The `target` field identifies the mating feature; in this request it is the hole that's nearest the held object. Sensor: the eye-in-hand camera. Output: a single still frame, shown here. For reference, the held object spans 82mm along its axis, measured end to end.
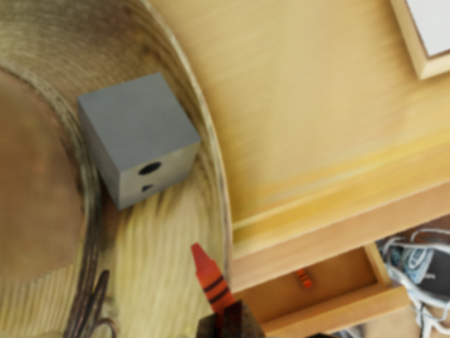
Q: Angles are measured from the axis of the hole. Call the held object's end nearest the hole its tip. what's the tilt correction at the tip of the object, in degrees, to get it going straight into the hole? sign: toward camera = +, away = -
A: -5.0°
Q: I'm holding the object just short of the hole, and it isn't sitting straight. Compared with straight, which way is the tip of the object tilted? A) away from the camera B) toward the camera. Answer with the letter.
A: B
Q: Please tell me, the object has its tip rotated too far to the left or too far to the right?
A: Too far to the right.
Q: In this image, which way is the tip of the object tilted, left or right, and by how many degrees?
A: Right, 4.0 degrees
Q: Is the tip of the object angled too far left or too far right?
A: Too far right
